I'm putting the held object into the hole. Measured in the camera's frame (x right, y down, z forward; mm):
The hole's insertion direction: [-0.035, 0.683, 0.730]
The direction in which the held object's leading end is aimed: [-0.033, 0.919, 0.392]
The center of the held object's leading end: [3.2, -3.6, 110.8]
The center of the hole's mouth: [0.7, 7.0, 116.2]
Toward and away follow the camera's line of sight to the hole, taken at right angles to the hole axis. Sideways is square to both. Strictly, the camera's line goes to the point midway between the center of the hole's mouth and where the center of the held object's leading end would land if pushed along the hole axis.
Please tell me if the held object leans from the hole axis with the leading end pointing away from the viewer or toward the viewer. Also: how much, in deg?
toward, 24°
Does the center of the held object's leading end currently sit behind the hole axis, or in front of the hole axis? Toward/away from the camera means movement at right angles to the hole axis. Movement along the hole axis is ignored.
behind
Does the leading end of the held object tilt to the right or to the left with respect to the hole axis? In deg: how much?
right, 1°
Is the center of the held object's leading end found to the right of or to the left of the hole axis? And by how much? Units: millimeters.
right, 1.9 mm
